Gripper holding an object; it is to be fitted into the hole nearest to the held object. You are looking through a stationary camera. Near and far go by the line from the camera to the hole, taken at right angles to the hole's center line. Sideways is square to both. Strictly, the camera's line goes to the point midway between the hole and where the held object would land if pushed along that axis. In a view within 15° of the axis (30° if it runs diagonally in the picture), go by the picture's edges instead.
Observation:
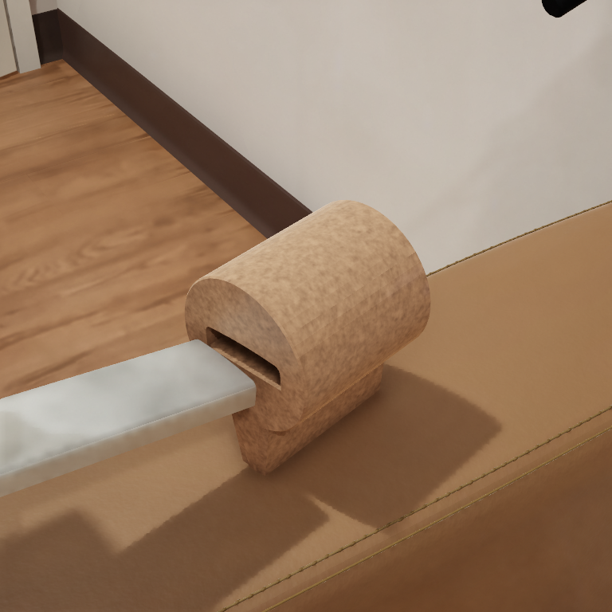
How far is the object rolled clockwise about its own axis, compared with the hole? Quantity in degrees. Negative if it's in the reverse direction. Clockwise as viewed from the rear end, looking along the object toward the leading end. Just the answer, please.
-1
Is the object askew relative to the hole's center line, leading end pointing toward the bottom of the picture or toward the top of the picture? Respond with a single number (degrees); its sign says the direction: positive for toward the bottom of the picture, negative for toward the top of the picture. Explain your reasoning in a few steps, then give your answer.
Leading end at [225, 369]
50 mm back along its center line: [61, 423]
If it were straight, that would be at [78, 465]
The difference has a component of 45.0 px toward the top of the picture
At about 4.04 px/mm, that's 45.0 / 4.04 = 11.1 mm
Its rear end leans asin(11.1 / 50) = 13° that way, so its leading end points toward the bottom of the picture
So: 13
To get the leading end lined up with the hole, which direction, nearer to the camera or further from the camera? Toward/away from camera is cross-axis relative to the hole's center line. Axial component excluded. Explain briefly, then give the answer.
Leading end at [225, 369], hole at [242, 356]
Gap along the axis ≈ 4.8 mm
Pushed straight in, it lands at [238, 360]
Its miss has a component of 5.9 px further from the camera
Scale that way ≈ 1.83 px/mm
Offset = 5.9 / 1.83 = 3.2 mm
So: nearer
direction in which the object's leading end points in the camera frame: [0.77, -0.23, 0.60]
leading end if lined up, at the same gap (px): [229, 364]
